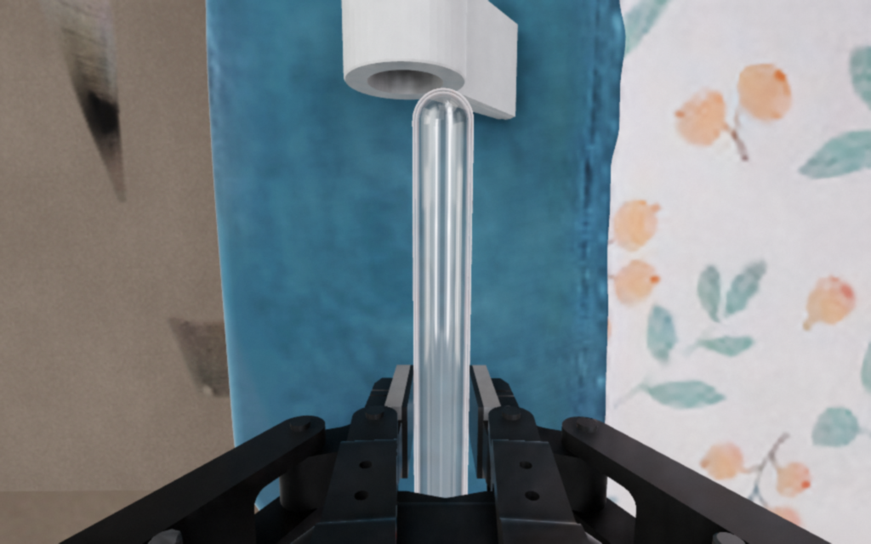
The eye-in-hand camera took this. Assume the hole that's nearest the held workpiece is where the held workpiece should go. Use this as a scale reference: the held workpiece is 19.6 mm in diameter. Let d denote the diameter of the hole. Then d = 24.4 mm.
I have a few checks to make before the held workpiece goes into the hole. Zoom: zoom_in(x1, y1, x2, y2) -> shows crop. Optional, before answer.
zoom_in(310, 0, 620, 310)
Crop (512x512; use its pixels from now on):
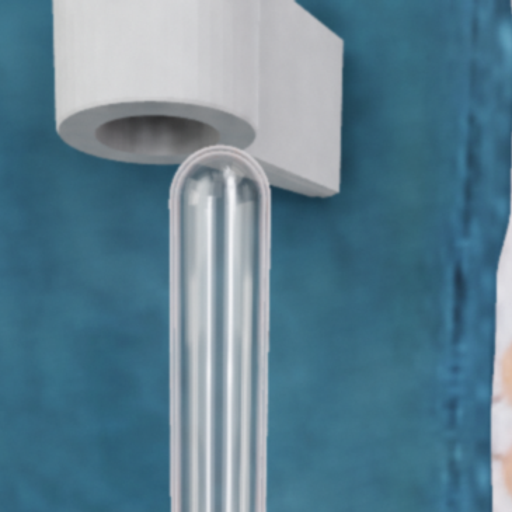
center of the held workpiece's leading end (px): (220, 147)
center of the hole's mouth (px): (157, 137)
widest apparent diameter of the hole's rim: 126 px
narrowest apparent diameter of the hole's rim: 40 px
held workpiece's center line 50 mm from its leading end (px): (218, 406)
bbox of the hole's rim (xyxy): [94, 115, 220, 155]
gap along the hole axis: 2 mm
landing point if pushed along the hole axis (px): (220, 134)
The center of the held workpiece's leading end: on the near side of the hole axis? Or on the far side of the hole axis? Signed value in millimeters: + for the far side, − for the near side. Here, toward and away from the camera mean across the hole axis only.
-2
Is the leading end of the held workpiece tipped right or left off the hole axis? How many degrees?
0 deg
